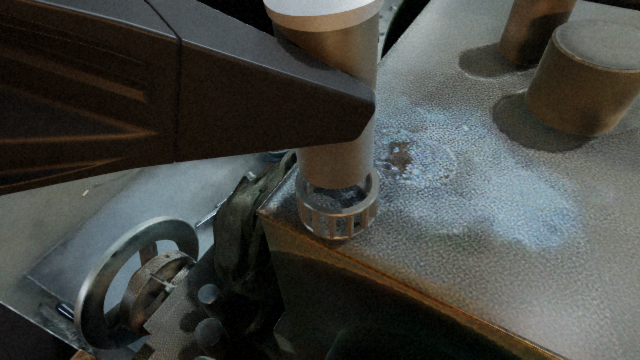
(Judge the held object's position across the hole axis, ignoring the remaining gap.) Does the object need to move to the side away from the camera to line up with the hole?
Yes

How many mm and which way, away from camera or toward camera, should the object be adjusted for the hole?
2.5 mm away from the camera.

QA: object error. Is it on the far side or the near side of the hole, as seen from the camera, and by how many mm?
Near side, 2.5 mm

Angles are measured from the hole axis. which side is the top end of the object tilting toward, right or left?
left
